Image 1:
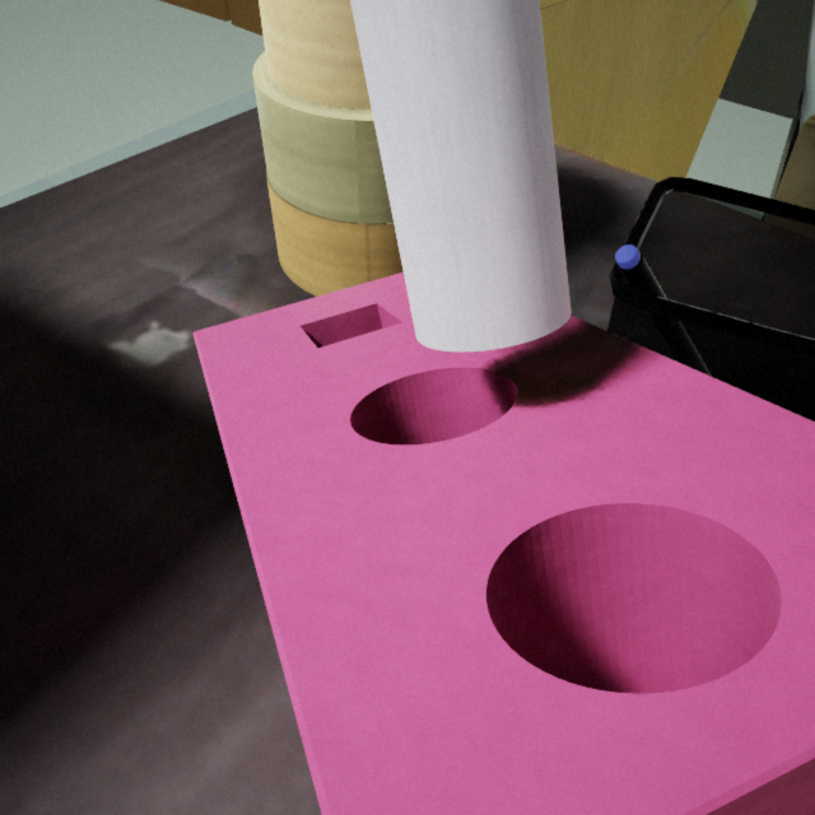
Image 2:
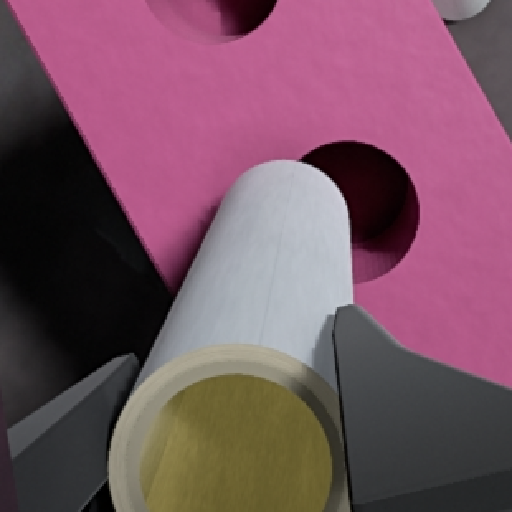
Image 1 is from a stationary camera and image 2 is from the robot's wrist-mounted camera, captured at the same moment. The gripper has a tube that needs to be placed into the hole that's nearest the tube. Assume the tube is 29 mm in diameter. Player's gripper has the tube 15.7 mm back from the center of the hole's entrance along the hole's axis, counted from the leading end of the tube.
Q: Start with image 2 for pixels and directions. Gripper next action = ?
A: Move the tube 14 mm to the right. Then slide it straight in.
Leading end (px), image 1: (492, 322)
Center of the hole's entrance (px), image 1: (432, 402)
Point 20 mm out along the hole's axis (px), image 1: (414, 308)
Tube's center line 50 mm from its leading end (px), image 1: (448, 25)
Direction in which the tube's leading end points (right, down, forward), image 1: [0.19, 0.90, 0.40]
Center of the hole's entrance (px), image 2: (347, 212)
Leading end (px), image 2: (283, 225)
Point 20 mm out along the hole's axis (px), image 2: (348, 233)
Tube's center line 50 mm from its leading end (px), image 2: (269, 298)
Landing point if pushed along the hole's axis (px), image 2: (286, 209)
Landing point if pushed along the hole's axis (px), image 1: (503, 397)
